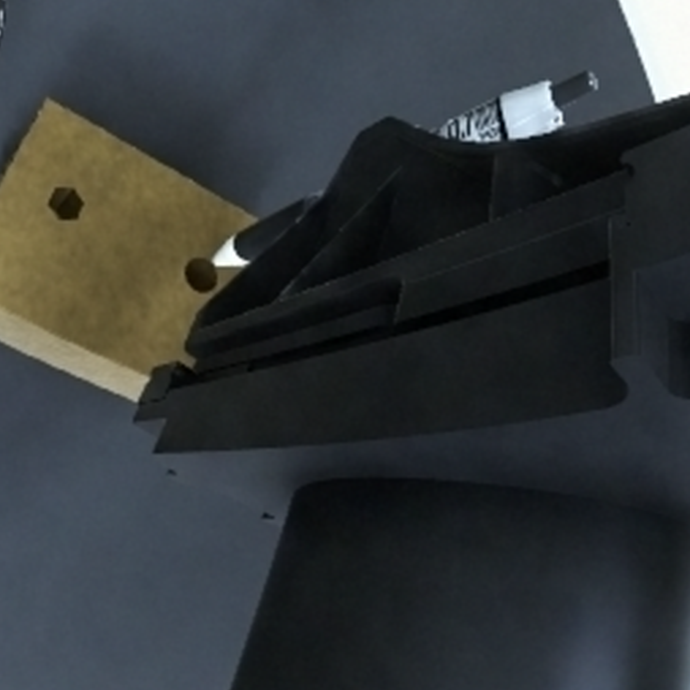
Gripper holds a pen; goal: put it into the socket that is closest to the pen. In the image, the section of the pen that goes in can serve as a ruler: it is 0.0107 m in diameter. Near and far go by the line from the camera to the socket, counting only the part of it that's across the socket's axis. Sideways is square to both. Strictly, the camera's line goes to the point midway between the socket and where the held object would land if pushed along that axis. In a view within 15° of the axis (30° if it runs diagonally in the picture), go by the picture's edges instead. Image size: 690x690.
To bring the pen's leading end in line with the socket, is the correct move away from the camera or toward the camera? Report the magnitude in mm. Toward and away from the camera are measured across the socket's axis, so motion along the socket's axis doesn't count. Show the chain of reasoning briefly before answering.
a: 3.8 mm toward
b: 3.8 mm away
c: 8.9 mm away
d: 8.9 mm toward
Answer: Leading end at [217, 260], socket at [201, 275]
Gap along the axis ≈ 7.4 mm
Pushed straight in, it lands at [207, 266]
Its miss has a component of 9.0 px away from the camera
Scale that way ≈ 2.38 px/mm
Offset = 9.0 / 2.38 = 3.8 mm
Answer: a
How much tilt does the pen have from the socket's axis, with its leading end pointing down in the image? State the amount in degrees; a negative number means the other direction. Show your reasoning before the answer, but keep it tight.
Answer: Leading end at [217, 260]
50 mm back along its center line: [308, 216]
If it were straight, that would be at [305, 213]
The difference has a component of 4.0 px down in the image
At about 3.55 px/mm, that's 4.0 / 3.55 = 1.1 mm
Its tail end leans asin(1.1 / 50) = 1° that way, so its leading end points up in the image
Answer: -1
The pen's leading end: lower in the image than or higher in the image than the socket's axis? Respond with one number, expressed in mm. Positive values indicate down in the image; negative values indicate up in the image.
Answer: -1.7
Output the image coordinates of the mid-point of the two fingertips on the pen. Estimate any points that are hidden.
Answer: [395, 142]
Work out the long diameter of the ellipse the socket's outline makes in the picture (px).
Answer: 37
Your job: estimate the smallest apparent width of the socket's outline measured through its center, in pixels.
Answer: 31
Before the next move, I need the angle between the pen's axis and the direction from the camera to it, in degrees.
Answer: 35
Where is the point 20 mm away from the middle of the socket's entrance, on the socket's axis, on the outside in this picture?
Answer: [230, 259]
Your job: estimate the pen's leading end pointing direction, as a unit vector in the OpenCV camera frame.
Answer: [-0.58, 0.25, 0.77]
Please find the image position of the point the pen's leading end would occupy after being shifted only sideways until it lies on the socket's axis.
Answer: [211, 269]
